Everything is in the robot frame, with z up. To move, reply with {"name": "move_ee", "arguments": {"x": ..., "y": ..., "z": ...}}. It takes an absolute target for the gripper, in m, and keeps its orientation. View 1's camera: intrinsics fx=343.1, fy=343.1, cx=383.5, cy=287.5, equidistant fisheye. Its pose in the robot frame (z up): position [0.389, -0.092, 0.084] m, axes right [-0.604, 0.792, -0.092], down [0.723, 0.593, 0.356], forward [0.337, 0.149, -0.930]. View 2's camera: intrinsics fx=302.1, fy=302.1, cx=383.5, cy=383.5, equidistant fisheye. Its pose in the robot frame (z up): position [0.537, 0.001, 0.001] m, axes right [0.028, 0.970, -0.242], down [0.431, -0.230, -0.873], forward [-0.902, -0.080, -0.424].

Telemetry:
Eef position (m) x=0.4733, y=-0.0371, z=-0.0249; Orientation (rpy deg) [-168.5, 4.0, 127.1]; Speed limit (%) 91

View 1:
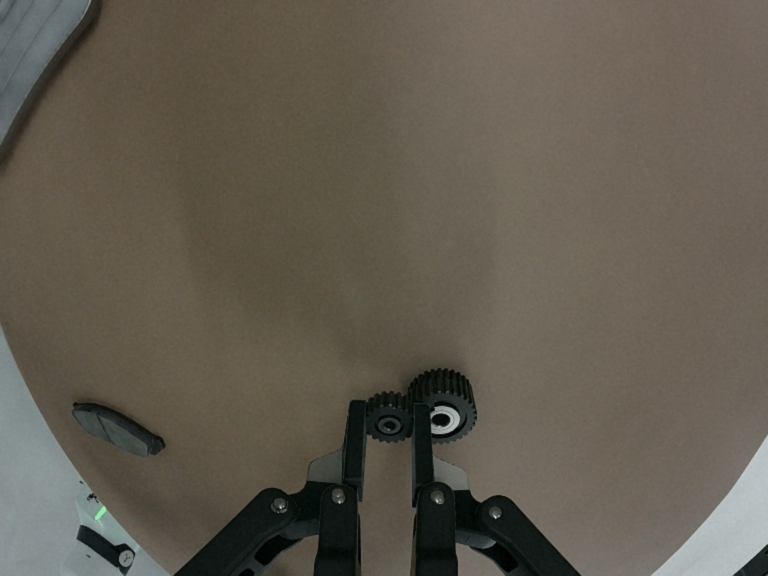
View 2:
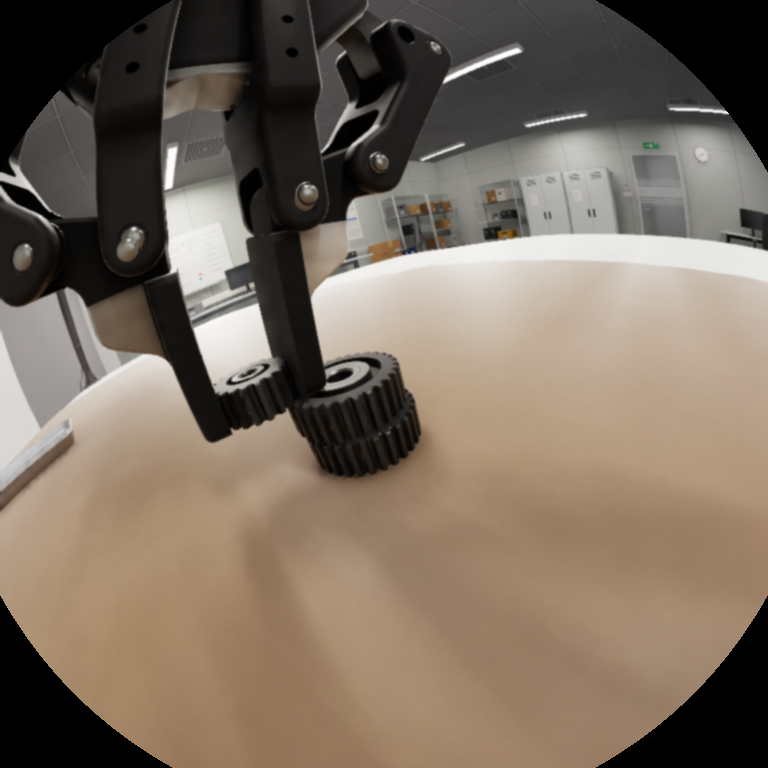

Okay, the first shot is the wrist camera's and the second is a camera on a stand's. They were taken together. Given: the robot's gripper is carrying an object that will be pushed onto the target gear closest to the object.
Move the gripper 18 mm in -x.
{"name": "move_ee", "arguments": {"x": 0.4553, "y": -0.0371, "z": -0.0249}}

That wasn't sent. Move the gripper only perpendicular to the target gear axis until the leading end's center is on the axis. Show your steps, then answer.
Now at x=0.4733, y=-0.0371, z=-0.0249
Move by x=-0.0091, y=0.0206, z=0.0000
x: 0.4733 - 0.0091 = 0.4642
y: -0.0371 + 0.0206 = -0.0165
z: -0.0249 + 0.0000 = -0.0249
Answer: {"name": "move_ee", "arguments": {"x": 0.4642, "y": -0.0165, "z": -0.0249}}

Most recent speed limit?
91%
